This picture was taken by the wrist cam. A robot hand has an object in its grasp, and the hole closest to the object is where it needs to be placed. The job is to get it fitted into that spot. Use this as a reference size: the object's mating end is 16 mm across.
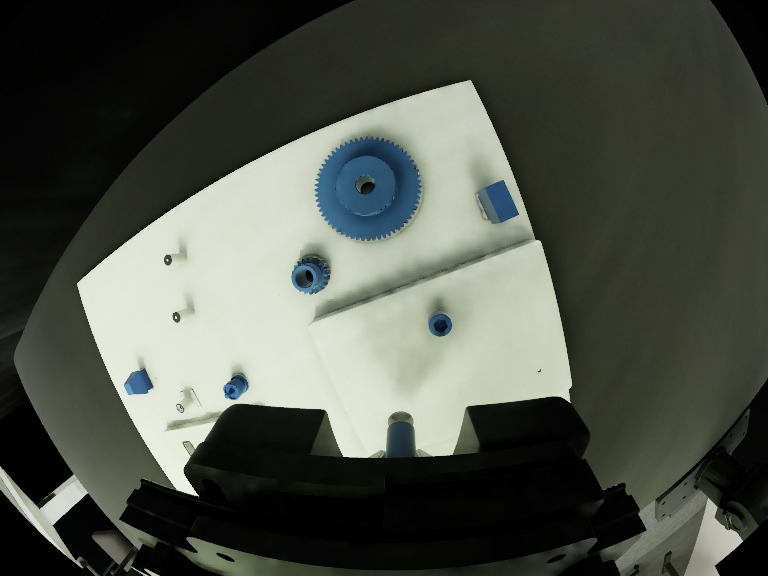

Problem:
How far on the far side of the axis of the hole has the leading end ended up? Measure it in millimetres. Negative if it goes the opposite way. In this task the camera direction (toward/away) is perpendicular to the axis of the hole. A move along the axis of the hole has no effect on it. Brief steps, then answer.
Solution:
Leading end at (400, 431), hole at (400, 422)
Gap along the axis ≈ 24.3 mm
Pushed straight in, it lands at (400, 410)
Its miss has a component of 12.1 px towards the camera
Scale that way ≈ 1.29 px/mm
Offset = 12.1 / 1.29 = 9.4 mm
Answer: -9.4
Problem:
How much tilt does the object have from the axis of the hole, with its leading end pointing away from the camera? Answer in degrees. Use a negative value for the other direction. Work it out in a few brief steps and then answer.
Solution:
If it were straight, the object would be seen about 35° from end-on
It's seen about 41° from end-on
Its rear end leans 41 - 35 = 6° away from the camera, so its leading end points towards the camera
Answer: -6
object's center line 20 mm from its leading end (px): (400, 455)
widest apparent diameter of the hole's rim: 26 px
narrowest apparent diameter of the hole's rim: 21 px
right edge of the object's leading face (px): (415, 431)
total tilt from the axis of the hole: 7°
